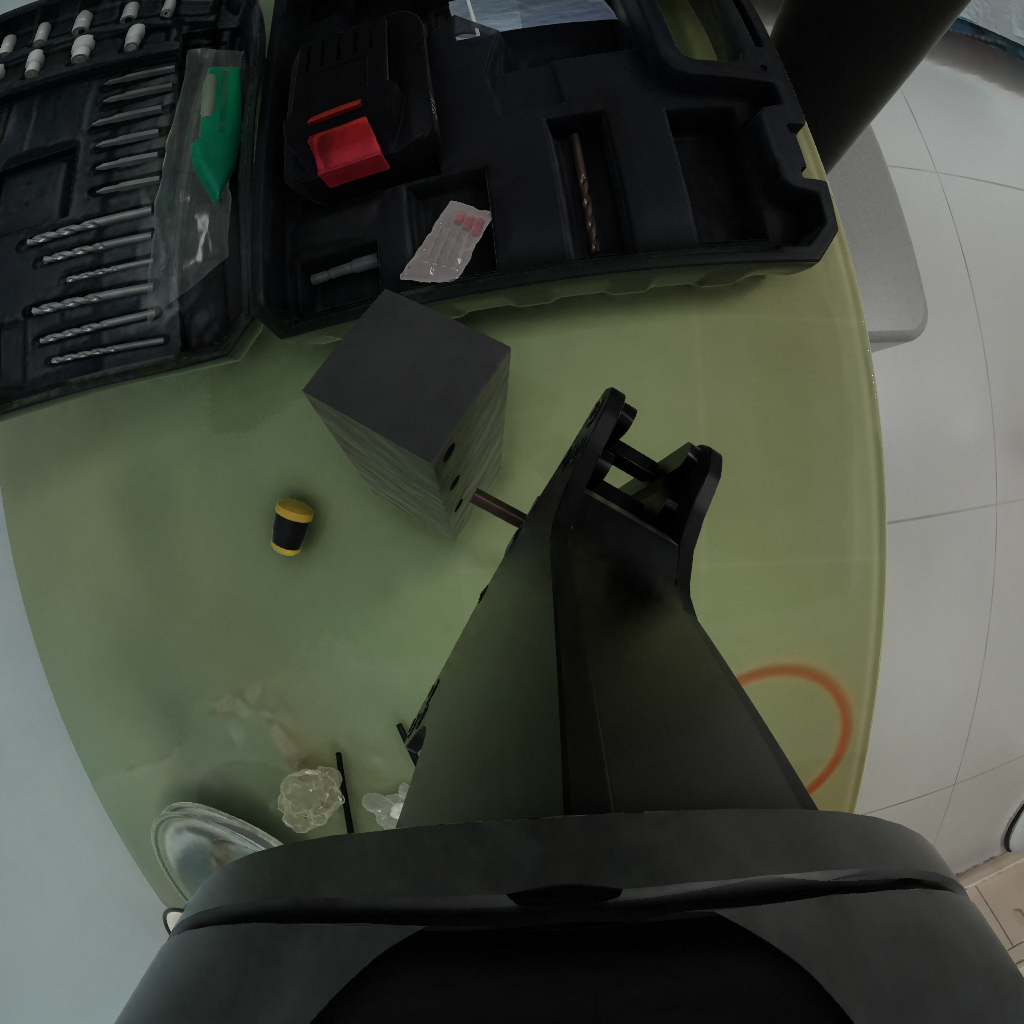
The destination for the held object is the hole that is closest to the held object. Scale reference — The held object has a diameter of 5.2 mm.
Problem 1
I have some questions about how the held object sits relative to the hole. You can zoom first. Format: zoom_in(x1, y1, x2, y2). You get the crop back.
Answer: zoom_in(430, 440, 540, 550)
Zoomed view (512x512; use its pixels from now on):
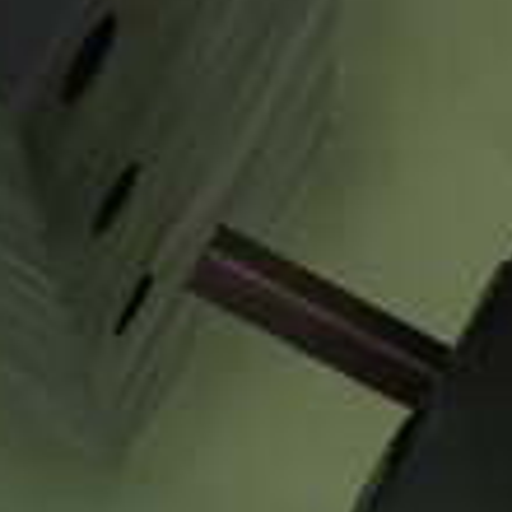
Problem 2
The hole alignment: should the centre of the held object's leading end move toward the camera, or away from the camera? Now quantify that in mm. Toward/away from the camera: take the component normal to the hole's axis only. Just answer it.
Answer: 0.1 mm away
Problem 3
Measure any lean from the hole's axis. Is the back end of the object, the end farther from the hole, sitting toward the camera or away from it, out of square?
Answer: Away from it
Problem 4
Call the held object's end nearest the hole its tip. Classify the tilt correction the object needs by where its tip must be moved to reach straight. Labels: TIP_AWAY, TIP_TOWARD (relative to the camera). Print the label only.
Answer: TIP_AWAY
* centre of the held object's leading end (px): [200, 254]
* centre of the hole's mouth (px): [114, 200]
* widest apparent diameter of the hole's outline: 89 px
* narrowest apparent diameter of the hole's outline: 18 px
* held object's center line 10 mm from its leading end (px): [328, 323]
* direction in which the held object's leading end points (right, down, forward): [-0.87, -0.47, -0.17]
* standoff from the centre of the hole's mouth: 7.0 mm
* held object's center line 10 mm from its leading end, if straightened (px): [327, 327]
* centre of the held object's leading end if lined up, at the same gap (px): [202, 250]
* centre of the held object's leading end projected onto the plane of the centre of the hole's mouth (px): [112, 204]
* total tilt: 15°
